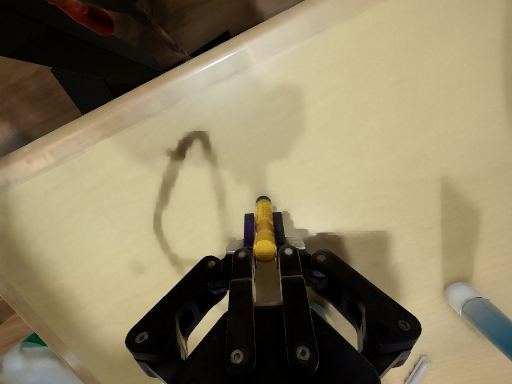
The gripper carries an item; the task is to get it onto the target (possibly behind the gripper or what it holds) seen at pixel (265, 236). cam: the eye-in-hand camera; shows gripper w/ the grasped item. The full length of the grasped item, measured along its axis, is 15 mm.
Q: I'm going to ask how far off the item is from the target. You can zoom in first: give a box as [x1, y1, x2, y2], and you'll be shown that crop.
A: [230, 180, 330, 280]
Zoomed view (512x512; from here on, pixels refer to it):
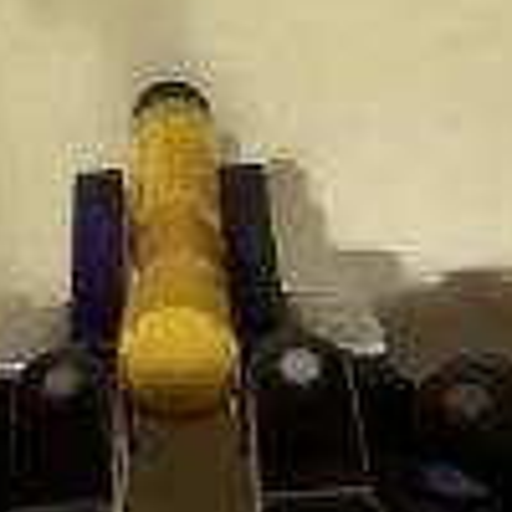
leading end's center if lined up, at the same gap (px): (182, 299)
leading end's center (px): (177, 320)
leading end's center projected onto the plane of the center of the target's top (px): (176, 311)
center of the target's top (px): (181, 291)
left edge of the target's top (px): (138, 293)
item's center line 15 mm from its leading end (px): (178, 367)
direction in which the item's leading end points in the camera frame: [0.03, -0.17, 0.99]
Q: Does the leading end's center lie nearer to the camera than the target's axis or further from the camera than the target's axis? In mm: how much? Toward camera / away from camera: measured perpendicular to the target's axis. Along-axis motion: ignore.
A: further, 3.1 mm
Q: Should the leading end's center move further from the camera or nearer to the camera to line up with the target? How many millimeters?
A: nearer, 3.1 mm
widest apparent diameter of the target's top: 86 px
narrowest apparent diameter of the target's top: 76 px
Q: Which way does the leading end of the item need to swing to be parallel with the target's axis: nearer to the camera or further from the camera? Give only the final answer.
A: nearer
